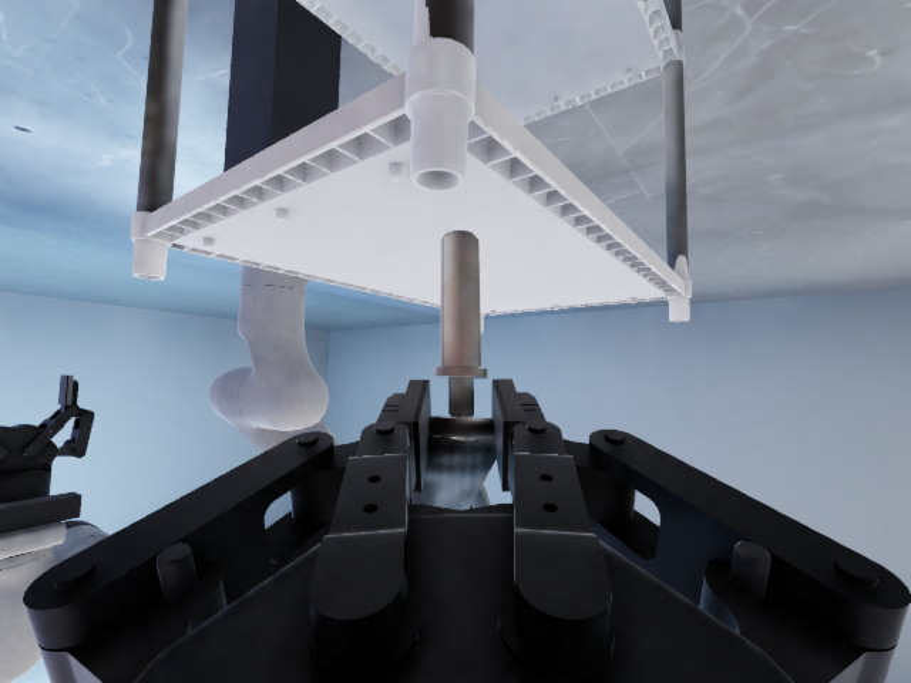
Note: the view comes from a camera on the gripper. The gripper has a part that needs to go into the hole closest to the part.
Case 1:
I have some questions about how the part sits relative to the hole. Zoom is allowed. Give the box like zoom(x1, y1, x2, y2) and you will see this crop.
zoom(240, 90, 540, 390)
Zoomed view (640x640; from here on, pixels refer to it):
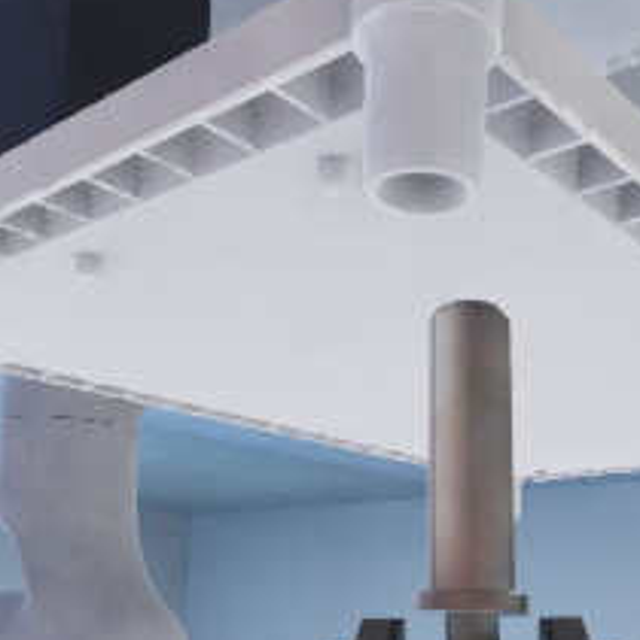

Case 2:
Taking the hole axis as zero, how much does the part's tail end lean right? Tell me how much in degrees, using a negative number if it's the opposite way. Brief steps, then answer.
Leading end at (469, 308)
50 mm back along its center line: (461, 606)
If it were straight, that would be at (463, 606)
The difference has a component of 1.3 px left
At about 6.11 px/mm, that's 1.3 / 6.11 = 0.2 mm
Its tail end leans asin(0.2 / 50) = 0° that way
Final answer: 0

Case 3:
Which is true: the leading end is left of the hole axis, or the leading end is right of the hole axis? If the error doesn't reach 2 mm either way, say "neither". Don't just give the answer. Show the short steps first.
Leading end at (469, 308), hole at (423, 194)
Gap along the axis ≈ 19.6 mm
Pushed straight in, it lands at (471, 195)
Its miss has a component of 48.1 px right
Scale that way ≈ 5.91 px/mm
Offset = 48.1 / 5.91 = 8.1 mm
Final answer: right
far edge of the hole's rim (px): (424, 213)
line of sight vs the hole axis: 65°
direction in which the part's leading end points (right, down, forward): [0.02, -1.00, 0.06]
